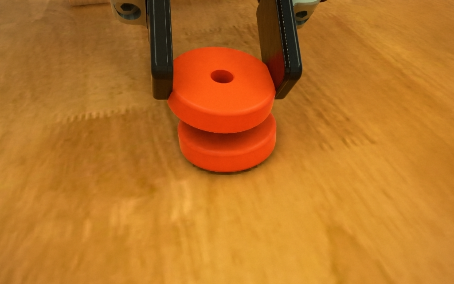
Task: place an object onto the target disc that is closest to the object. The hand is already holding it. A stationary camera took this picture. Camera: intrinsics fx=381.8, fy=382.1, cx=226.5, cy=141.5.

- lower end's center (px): [219, 97]
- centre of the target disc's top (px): [226, 121]
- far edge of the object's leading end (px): [218, 67]
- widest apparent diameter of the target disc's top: 99 px
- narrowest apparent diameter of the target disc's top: 57 px
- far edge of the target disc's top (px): [224, 96]
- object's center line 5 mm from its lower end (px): [220, 86]
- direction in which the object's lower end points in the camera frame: [-0.11, 0.70, 0.71]
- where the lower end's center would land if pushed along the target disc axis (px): [221, 126]
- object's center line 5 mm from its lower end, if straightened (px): [218, 85]
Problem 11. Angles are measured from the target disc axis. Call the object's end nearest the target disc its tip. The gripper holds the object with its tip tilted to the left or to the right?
The tip is tilted to the left.
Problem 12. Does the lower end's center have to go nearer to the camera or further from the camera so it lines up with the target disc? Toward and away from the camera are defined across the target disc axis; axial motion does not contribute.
further
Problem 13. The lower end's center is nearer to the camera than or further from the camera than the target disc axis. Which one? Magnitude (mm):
3.0 mm nearer
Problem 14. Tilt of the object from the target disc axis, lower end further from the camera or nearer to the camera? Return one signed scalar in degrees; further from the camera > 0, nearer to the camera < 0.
7.9
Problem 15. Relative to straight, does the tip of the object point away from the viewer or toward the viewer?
away
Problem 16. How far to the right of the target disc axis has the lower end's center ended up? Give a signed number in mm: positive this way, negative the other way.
-2.2
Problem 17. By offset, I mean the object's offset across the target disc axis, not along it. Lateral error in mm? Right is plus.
-2.2 mm
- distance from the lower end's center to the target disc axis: 3.7 mm
